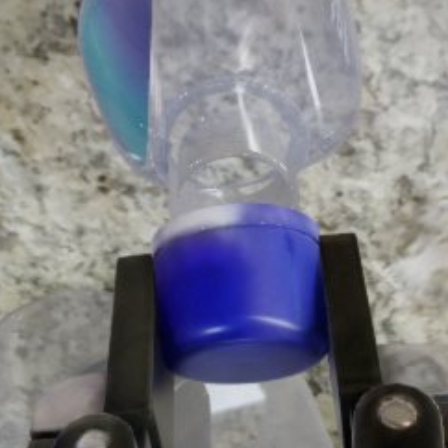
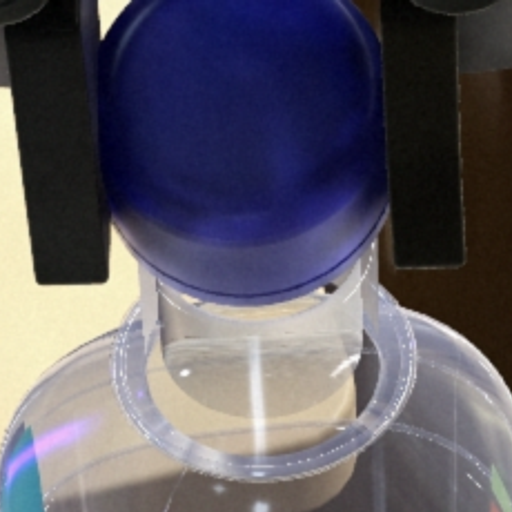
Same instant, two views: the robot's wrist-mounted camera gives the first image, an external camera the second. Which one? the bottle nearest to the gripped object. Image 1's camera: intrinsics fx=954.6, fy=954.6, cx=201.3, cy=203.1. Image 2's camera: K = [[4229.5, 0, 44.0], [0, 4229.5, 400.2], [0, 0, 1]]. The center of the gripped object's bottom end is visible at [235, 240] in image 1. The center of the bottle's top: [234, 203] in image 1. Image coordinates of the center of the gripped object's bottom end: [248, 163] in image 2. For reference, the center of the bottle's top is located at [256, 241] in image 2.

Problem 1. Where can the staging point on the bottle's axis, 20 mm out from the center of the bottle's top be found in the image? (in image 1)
[240, 273]

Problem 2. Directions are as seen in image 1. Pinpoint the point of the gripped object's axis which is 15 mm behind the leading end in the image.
[241, 318]

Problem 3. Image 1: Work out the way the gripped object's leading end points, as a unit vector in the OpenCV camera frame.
[-0.06, -0.89, 0.45]

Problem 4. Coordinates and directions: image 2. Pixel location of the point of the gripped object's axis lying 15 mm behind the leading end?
[241, 117]

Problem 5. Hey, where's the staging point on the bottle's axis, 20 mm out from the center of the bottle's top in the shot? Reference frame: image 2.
[250, 109]

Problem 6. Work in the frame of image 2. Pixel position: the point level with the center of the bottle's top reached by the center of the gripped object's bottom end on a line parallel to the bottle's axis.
[252, 237]

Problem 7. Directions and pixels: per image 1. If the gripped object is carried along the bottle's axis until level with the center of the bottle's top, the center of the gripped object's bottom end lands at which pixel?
[232, 201]

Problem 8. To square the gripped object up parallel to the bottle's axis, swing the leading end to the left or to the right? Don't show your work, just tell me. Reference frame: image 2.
left

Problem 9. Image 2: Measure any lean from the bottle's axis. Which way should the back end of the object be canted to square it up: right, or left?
It should be canted right.

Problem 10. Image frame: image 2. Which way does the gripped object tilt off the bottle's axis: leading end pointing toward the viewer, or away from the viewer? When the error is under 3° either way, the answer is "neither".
away

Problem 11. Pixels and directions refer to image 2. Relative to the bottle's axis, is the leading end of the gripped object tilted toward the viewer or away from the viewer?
away

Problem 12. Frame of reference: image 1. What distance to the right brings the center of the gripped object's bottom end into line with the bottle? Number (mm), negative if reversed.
0

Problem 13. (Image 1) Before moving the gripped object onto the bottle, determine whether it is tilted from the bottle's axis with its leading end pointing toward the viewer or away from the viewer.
toward

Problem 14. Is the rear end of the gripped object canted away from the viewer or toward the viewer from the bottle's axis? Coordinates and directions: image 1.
away

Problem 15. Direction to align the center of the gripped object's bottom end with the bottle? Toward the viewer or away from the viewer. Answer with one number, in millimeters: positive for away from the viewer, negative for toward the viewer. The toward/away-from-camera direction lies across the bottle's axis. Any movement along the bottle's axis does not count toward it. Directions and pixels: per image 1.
1
